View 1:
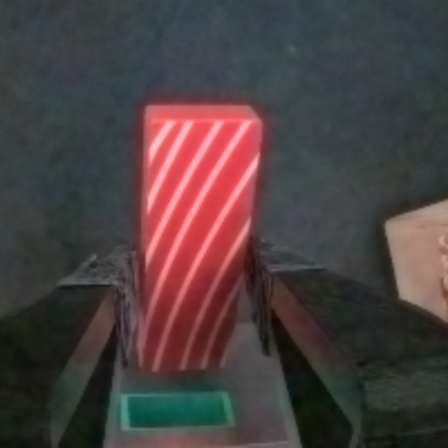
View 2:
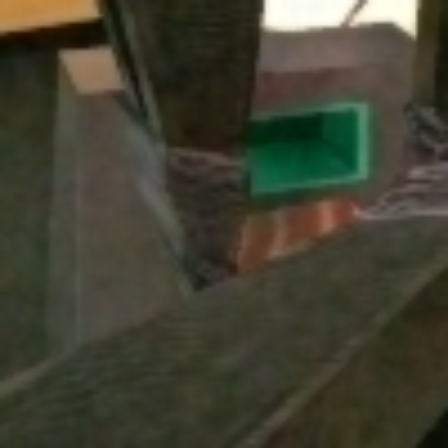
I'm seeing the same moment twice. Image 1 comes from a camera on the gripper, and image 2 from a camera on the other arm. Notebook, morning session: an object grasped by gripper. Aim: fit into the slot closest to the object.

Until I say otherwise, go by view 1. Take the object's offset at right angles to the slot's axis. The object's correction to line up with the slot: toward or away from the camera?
Toward
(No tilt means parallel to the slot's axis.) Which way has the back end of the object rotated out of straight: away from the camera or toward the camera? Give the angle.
Toward the camera, 3°
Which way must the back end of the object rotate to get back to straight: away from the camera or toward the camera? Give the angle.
Away from the camera, 3°
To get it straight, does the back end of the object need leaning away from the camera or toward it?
Away from the camera
